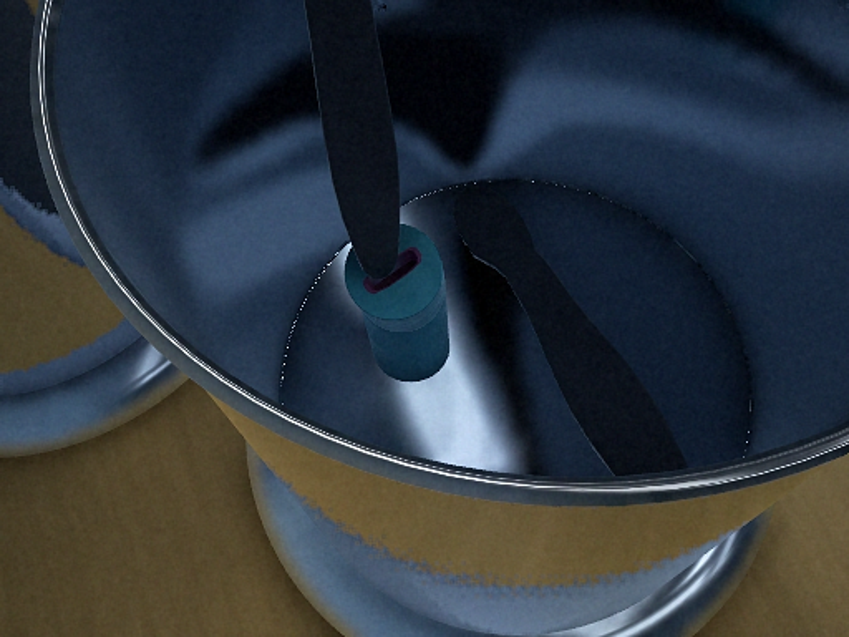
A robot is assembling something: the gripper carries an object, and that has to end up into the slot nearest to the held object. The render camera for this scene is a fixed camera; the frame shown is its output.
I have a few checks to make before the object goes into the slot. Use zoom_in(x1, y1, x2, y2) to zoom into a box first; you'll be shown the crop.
zoom_in(230, 140, 520, 430)
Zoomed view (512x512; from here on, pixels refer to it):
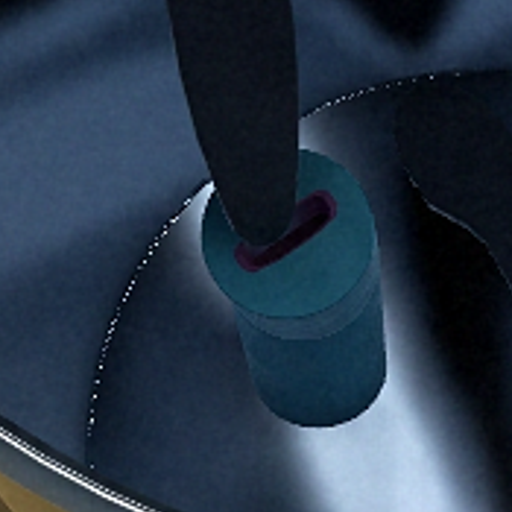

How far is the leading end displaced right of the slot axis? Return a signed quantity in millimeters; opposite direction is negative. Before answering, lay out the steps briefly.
Leading end at (268, 235), slot at (286, 232)
Gap along the axis ≈ 1.9 mm
Pushed straight in, it lands at (269, 237)
Its miss has a component of 17.1 px left
Scale that way ≈ 8.47 px/mm
Offset = 17.1 / 8.47 = 2.0 mm
So: -2.0

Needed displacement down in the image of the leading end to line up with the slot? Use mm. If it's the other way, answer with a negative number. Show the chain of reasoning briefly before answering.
Leading end at (268, 235), slot at (286, 232)
Gap along the axis ≈ 1.9 mm
Pushed straight in, it lands at (269, 237)
Its miss has a component of 5.6 px down in the image
Scale that way ≈ 8.37 px/mm
Offset = 5.6 / 8.37 = 0.7 mm
So: -0.7

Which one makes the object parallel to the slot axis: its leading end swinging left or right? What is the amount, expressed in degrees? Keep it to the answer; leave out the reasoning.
1 deg left

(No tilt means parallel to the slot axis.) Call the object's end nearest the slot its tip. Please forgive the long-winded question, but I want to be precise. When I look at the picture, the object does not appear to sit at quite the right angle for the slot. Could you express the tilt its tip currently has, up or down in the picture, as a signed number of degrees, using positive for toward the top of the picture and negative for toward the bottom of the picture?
-28°

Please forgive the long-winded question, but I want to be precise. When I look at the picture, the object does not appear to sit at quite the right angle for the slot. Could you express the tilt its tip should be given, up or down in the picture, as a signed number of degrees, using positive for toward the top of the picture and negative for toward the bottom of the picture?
+28°
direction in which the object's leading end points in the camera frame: [0.06, 0.58, 0.81]
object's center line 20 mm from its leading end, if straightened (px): (249, 200)
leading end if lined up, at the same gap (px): (285, 229)
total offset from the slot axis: 2.1 mm
